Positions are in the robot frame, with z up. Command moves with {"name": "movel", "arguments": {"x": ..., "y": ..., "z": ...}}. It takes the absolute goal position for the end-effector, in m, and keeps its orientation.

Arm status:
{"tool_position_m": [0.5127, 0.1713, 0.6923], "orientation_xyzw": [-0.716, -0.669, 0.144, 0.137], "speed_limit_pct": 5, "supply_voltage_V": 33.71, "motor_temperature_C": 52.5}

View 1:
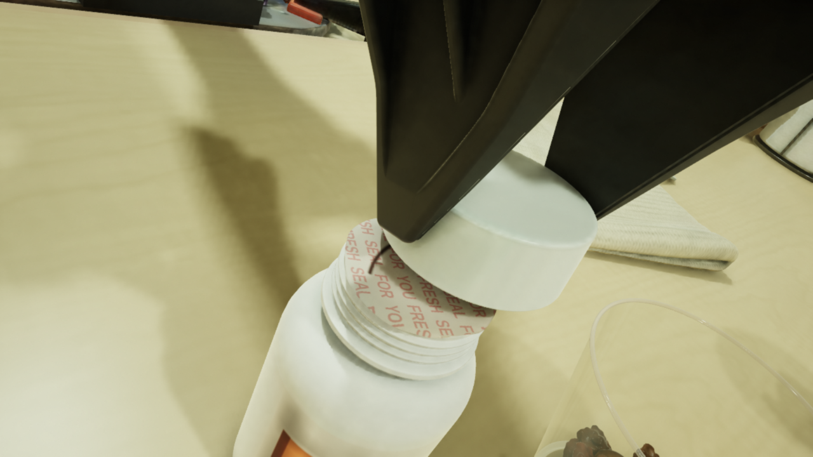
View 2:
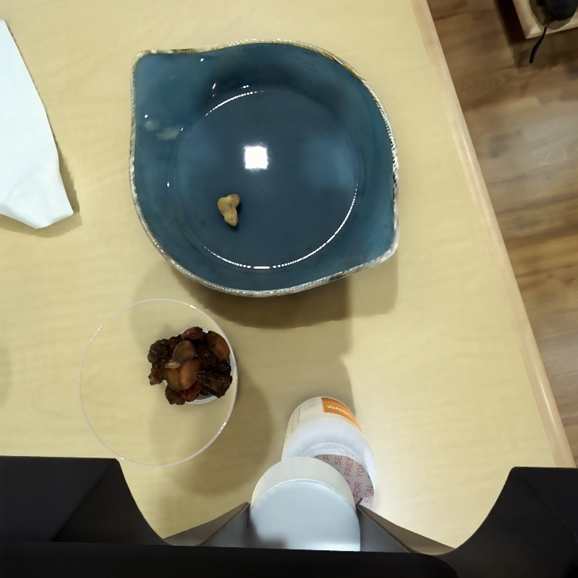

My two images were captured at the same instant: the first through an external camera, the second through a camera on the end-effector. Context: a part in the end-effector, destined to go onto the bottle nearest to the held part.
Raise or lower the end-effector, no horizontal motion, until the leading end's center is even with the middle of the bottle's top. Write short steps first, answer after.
Now at [0.5127, 0.1713, 0.6923]
Move by [0.0000, 0.0000, -0.0055]
x: 0.5127 + 0.0000 = 0.5127
y: 0.1713 + 0.0000 = 0.1713
z: 0.6923 - 0.0055 = 0.6868
=> {"name": "movel", "arguments": {"x": 0.5127, "y": 0.1713, "z": 0.6868}}
